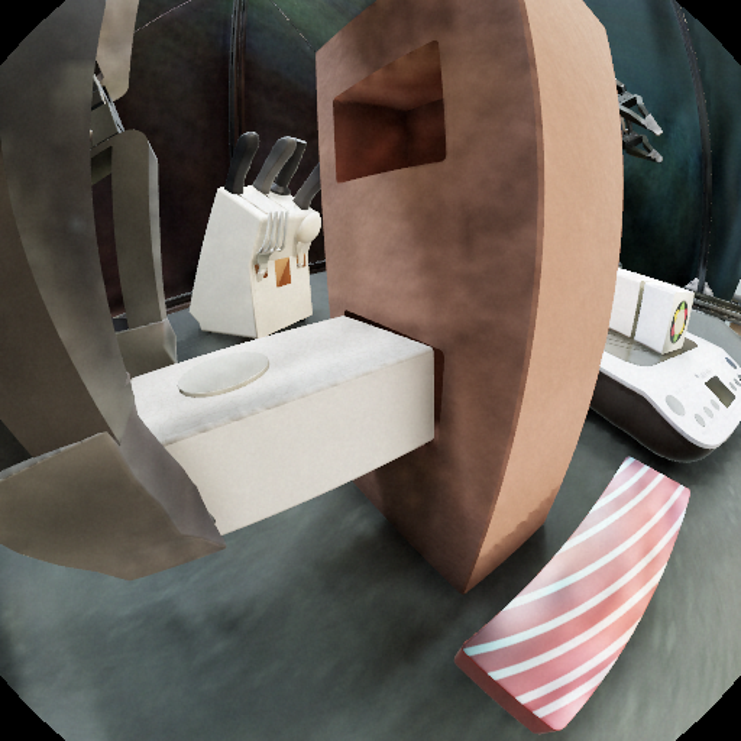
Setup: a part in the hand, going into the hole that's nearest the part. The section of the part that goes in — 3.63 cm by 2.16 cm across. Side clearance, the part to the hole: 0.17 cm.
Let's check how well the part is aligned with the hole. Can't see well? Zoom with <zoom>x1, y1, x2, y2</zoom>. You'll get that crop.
<zoom>90, 130, 550, 590</zoom>
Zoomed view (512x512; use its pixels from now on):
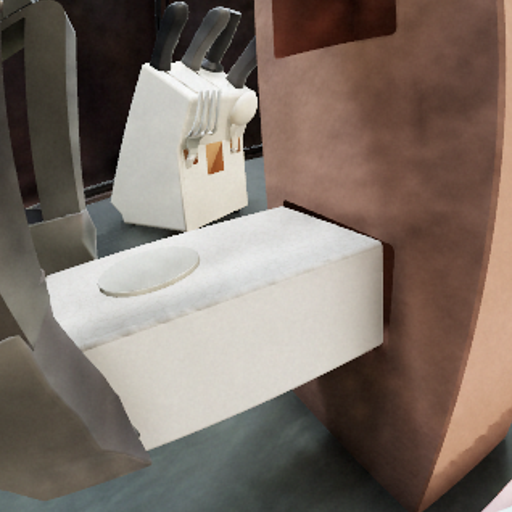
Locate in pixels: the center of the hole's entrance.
[329, 270]
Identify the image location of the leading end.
[329, 266]
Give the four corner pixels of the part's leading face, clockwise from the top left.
[283, 205], [385, 240], [385, 344], [293, 283]
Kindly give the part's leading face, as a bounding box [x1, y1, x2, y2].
[283, 205, 385, 344]
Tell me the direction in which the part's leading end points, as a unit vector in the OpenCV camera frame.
[0.84, -0.29, 0.45]
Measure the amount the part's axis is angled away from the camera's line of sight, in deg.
60°
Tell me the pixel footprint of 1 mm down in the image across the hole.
4.4
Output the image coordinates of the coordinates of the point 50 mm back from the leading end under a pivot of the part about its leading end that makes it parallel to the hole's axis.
[94, 342]
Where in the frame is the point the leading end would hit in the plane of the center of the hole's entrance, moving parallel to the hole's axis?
[333, 265]
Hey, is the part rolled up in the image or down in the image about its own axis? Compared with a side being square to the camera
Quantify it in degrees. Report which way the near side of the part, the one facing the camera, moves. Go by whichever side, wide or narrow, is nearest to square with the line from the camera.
down, 28°
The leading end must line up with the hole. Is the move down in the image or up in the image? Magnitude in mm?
down, 0.9 mm
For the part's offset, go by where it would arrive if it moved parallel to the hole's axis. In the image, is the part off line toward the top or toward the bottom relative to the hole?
Toward the top
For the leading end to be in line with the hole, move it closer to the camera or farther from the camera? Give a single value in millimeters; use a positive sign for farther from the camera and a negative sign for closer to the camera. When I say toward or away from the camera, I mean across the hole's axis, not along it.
2.6
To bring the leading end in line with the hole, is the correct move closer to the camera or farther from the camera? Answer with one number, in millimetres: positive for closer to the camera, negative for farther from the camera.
-2.6
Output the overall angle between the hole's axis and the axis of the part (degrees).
2°
